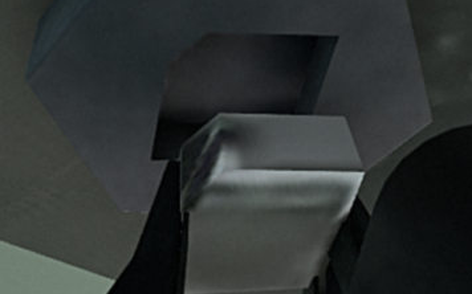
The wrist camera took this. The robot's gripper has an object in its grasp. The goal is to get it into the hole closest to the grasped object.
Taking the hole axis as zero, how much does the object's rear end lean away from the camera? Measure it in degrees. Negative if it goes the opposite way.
-11

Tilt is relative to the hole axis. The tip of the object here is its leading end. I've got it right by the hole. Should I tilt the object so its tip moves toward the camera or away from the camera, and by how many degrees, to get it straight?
Tip toward the camera, 11°

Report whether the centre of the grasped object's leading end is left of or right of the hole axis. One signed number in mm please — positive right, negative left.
0

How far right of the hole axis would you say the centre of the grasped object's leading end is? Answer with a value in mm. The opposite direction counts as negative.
0

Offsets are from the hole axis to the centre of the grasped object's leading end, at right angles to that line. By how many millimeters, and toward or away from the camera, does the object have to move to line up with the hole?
7 mm toward the camera.

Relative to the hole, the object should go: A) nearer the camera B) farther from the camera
A

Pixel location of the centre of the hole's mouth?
[238, 102]

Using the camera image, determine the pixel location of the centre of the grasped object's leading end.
[249, 184]

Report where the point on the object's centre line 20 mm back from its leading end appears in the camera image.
[256, 245]

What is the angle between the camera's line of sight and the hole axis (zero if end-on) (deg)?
41 deg

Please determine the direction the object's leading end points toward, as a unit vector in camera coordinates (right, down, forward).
[-0.06, -0.53, 0.84]

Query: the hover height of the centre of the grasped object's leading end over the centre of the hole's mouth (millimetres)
20 mm

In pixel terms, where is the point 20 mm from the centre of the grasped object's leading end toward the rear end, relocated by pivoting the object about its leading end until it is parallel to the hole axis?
[256, 258]

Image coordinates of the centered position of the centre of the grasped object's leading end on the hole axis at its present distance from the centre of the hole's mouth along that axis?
[244, 162]

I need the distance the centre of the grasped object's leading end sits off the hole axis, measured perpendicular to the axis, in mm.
7 mm
